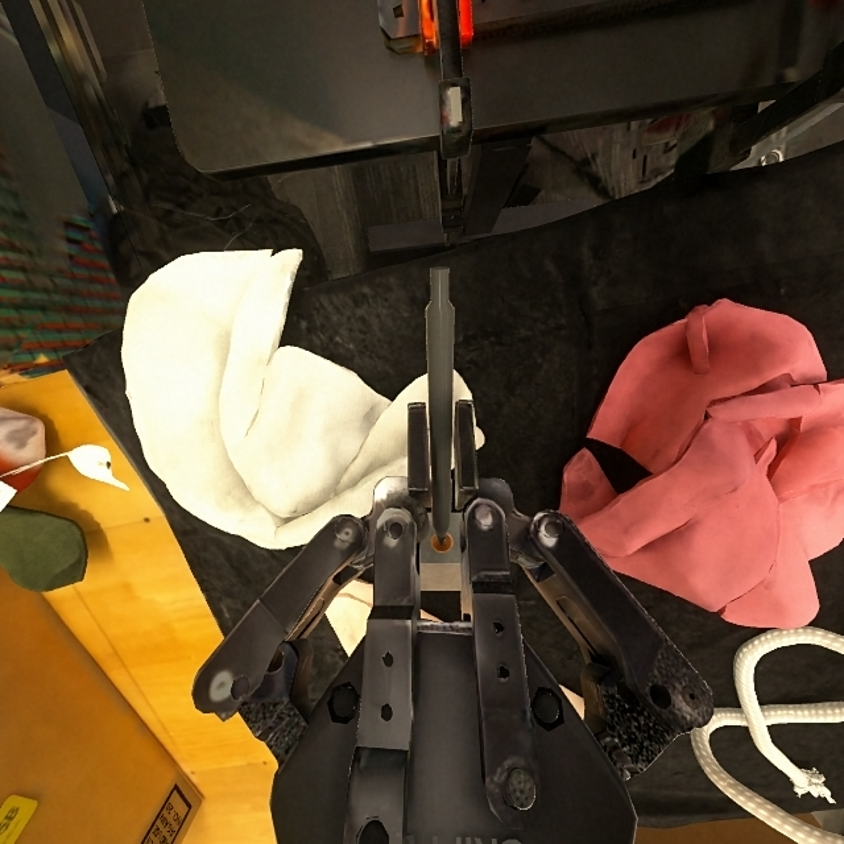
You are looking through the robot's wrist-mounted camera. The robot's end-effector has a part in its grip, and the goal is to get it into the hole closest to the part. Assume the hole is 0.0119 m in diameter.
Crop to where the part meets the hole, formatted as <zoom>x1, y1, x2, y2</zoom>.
<zoom>390, 490, 530, 630</zoom>
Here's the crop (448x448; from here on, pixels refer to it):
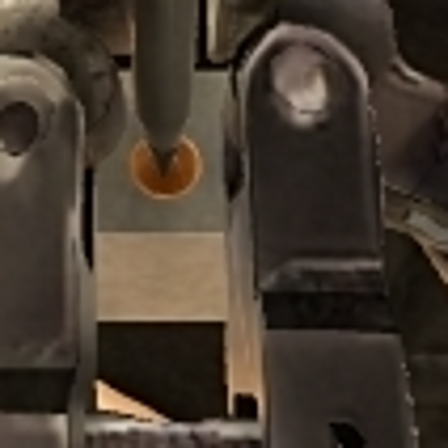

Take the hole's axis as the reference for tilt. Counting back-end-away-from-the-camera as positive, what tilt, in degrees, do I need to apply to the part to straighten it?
-8.1 degrees

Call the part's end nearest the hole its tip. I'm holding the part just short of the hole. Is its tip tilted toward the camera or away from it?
Toward the camera.

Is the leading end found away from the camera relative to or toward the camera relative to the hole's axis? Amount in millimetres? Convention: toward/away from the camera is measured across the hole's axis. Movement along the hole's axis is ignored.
Toward, 7 mm

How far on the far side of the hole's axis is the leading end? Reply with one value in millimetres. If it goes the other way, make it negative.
-7
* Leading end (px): x=163, y=172
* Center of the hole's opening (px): x=165, y=164
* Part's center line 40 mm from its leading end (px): x=162, y=13
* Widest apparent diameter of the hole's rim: 64 px
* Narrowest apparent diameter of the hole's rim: 59 px
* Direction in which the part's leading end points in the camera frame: [0.04, 0.83, 0.56]
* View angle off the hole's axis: 28.0 degrees
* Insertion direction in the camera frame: [0.04, 0.74, 0.67]
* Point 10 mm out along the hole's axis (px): x=165, y=137
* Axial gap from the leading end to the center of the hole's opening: 10 mm
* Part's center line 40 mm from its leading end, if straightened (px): x=163, y=42
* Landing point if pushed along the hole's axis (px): x=163, y=198
